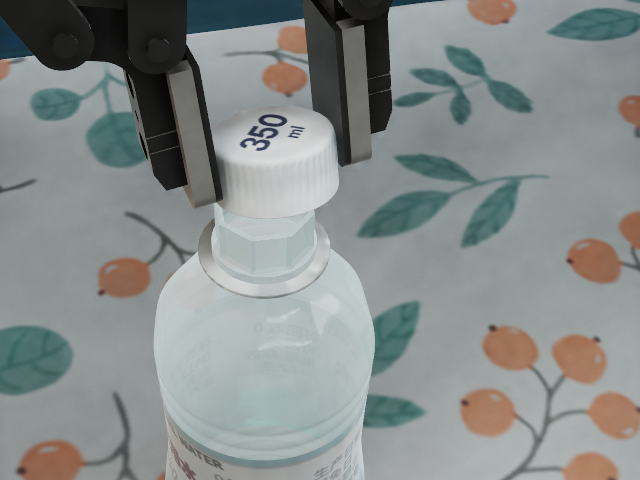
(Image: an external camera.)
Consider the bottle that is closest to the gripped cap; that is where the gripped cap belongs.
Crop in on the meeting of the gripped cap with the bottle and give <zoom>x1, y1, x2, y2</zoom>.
<zoom>140, 30, 380, 270</zoom>
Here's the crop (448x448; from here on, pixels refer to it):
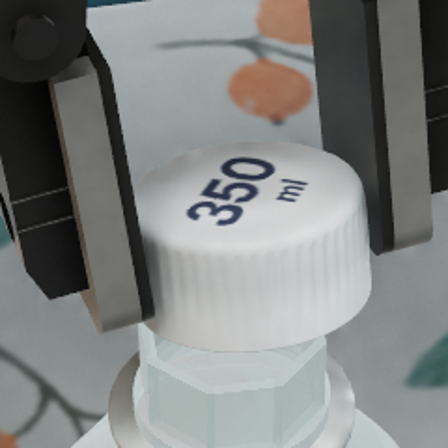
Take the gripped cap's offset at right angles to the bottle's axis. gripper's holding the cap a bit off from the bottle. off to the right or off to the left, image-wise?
to the right
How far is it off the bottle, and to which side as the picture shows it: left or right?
2.8 mm to the right
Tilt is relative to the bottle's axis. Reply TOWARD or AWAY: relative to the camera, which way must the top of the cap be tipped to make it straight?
TOWARD
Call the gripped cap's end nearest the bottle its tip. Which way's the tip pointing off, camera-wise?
Toward the camera.
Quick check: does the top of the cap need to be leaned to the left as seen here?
No.
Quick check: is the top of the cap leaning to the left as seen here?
Yes.
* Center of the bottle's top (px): [231, 327]
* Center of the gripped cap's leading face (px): [253, 293]
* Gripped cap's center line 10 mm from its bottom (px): [246, 222]
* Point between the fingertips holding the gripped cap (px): [239, 208]
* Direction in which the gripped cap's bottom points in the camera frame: [0.07, 0.85, 0.52]
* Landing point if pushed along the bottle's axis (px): [253, 329]
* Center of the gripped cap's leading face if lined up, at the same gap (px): [230, 290]
